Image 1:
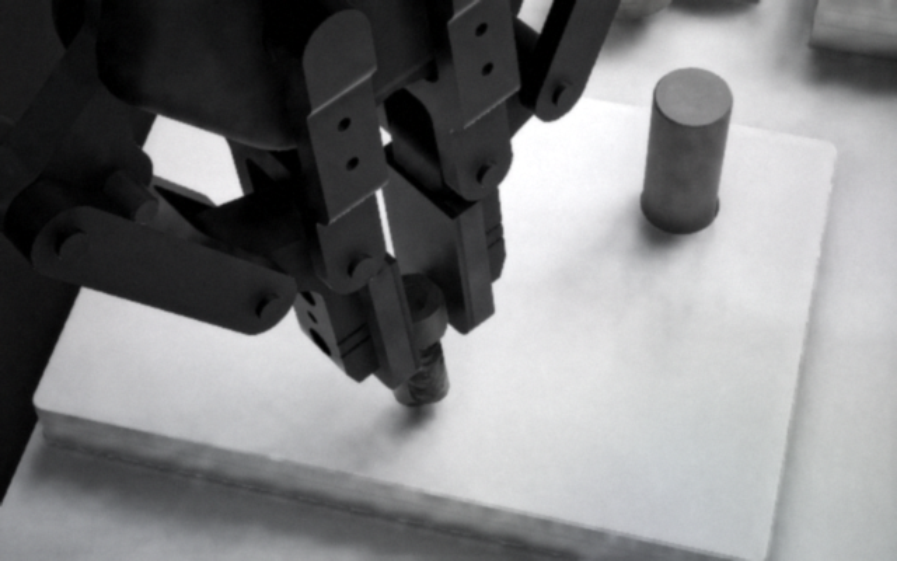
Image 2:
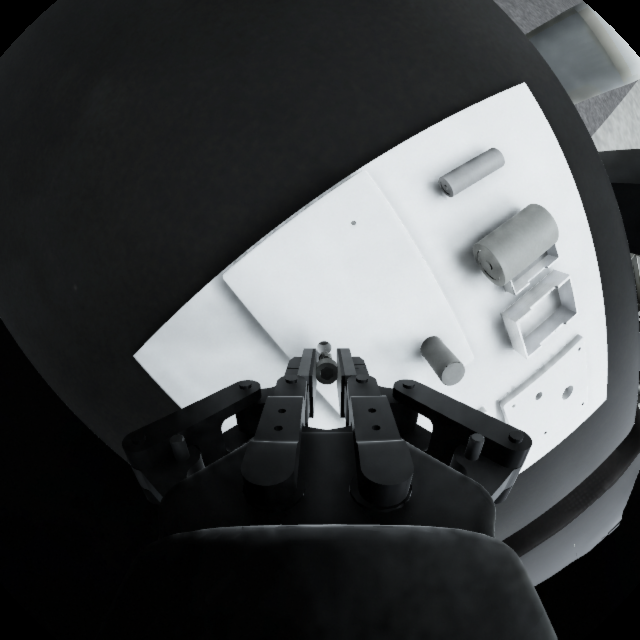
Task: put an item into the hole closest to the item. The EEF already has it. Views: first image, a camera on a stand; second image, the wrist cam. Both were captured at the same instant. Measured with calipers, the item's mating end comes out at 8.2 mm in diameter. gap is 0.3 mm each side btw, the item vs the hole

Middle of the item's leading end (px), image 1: (429, 389)
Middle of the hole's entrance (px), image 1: (413, 386)
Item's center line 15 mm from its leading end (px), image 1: (419, 342)
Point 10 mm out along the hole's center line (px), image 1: (411, 361)
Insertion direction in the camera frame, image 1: [0.02, 0.56, 0.83]
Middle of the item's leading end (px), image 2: (325, 357)
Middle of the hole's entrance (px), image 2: (324, 347)
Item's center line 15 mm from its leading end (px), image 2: (326, 365)
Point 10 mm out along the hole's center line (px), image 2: (324, 355)
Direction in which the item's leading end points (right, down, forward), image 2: [-0.01, -0.18, 0.98]
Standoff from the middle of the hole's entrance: 4.2 mm
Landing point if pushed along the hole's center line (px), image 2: (325, 354)
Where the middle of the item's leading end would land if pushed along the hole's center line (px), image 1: (430, 399)
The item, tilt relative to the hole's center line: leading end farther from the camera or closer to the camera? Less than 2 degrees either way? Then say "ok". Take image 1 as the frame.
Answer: Closer
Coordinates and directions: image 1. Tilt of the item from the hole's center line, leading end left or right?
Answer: Right
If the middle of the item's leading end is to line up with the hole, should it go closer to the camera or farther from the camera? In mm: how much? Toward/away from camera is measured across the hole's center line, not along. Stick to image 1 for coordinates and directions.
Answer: 3.3 mm farther
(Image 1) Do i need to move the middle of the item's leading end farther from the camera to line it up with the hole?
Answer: Yes
